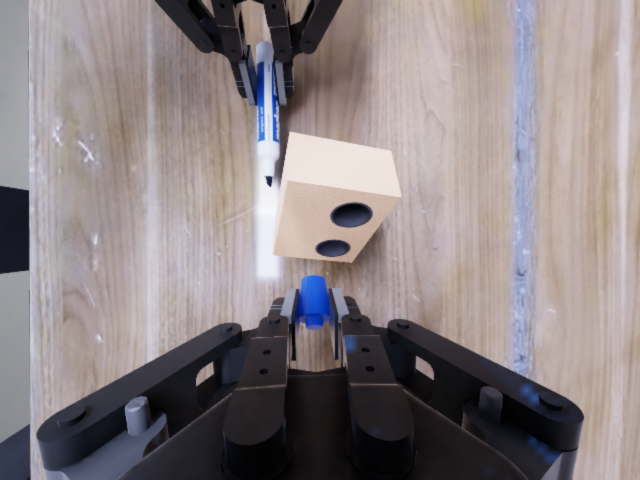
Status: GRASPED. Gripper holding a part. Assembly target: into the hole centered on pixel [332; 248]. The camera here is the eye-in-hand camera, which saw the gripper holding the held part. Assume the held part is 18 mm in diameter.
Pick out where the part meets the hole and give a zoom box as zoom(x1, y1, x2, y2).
zoom(210, 170, 390, 350)
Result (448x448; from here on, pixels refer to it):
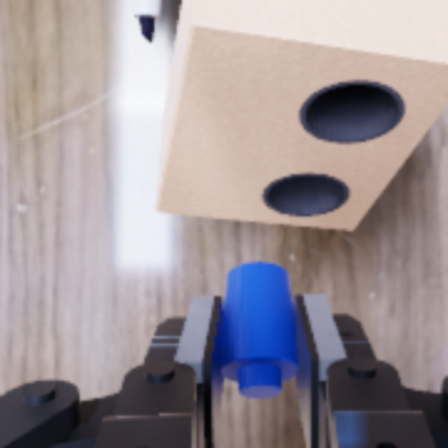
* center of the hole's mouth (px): (305, 195)
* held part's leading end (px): (258, 275)
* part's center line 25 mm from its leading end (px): (259, 377)
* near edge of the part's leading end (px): (256, 261)
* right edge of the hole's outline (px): (344, 194)
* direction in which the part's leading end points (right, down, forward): [-0.03, -0.82, 0.58]
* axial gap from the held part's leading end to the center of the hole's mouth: 25.9 mm
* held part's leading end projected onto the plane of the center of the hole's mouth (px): (257, 184)
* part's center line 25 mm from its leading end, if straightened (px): (258, 379)
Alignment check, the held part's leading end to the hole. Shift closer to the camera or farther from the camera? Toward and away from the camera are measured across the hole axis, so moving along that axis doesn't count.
farther
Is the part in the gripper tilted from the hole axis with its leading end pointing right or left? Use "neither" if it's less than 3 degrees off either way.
neither
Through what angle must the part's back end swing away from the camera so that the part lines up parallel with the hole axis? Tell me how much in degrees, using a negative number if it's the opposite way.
4
